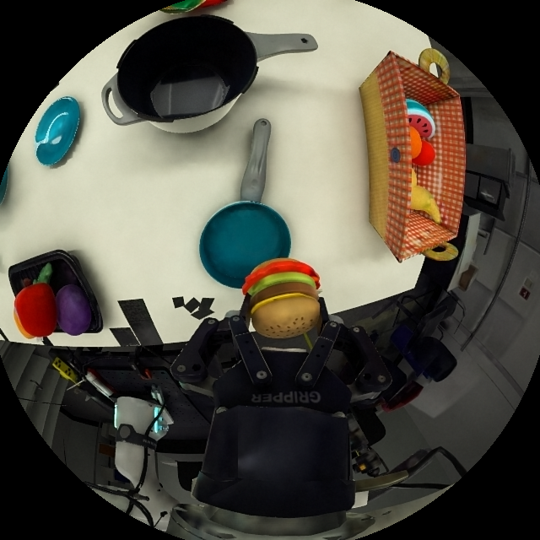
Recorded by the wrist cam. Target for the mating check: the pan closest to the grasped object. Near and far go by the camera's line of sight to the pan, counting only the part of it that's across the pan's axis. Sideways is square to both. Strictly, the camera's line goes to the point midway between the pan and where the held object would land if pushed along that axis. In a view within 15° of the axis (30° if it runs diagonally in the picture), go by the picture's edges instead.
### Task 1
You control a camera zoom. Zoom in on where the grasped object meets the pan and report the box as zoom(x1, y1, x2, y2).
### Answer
zoom(150, 170, 340, 360)
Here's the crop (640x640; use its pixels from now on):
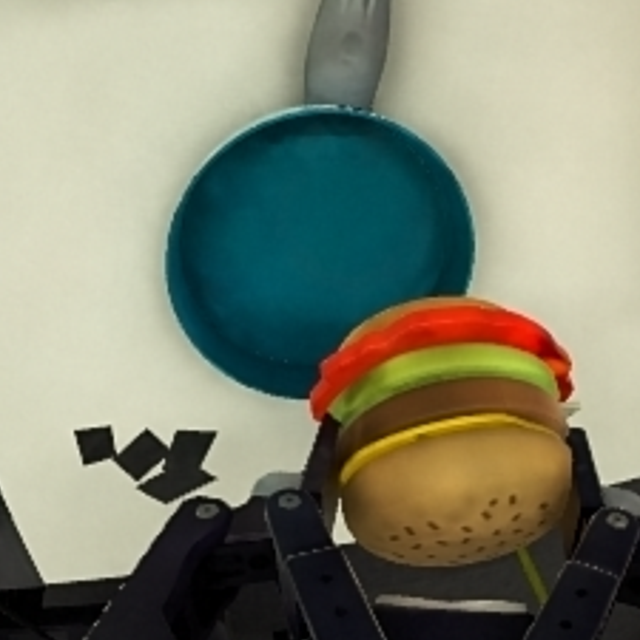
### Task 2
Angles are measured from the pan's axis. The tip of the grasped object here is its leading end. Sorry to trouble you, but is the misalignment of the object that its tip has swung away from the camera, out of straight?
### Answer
No
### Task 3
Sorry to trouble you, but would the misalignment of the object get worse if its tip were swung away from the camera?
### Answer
No
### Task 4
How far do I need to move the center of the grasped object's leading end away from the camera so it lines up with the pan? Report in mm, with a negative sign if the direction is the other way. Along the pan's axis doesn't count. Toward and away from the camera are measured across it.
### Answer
-21.5
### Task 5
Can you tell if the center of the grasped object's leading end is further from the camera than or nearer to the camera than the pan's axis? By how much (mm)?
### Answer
Further, 21.5 mm
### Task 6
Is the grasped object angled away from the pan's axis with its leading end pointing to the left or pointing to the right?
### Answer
Right
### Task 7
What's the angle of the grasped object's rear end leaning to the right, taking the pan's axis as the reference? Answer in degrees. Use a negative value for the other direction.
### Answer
-14
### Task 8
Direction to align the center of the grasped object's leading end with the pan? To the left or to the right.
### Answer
Left
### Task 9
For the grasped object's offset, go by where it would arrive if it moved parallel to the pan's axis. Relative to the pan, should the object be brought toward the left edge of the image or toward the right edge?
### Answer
It should be brought toward the left edge.
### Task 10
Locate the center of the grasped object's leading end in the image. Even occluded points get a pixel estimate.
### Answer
(430, 353)
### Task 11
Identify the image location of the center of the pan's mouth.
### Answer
(325, 266)
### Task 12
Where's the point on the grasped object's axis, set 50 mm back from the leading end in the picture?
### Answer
(458, 499)
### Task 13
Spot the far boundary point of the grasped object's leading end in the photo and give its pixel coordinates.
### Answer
(456, 394)
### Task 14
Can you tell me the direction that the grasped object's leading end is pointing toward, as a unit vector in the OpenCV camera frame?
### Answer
[-0.14, -0.80, 0.59]
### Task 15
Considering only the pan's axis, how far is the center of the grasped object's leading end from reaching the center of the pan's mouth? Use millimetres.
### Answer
Unclear at this size: about 40 to 65 mm. A closer look would settle it.
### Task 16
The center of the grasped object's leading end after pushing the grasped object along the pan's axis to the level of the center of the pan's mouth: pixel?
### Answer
(394, 291)
